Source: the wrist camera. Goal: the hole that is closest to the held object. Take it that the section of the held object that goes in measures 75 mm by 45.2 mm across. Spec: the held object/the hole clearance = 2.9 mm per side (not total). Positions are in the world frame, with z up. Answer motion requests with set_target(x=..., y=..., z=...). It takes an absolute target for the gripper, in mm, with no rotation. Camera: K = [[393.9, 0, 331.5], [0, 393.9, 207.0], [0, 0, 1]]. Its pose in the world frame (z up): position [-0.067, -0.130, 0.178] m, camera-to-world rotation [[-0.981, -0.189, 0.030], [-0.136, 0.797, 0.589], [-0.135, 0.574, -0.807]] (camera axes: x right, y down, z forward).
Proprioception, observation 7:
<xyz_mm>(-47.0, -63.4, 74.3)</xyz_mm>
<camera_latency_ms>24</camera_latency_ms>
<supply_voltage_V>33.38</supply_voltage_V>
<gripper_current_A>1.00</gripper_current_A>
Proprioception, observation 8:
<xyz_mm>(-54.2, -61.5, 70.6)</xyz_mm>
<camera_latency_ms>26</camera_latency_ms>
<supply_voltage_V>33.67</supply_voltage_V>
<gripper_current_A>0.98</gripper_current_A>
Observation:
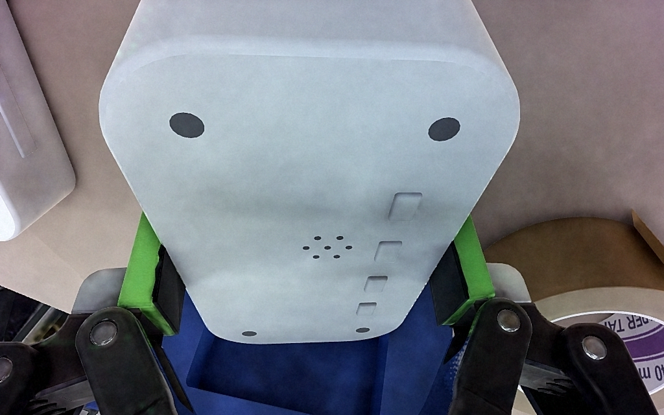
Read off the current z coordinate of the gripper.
70.6
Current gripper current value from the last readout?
0.98 A
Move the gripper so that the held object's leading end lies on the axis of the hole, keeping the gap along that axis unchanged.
set_target(x=-54.7, y=-52.8, z=89.9)
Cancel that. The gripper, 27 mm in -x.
set_target(x=-81.2, y=-61.5, z=70.6)
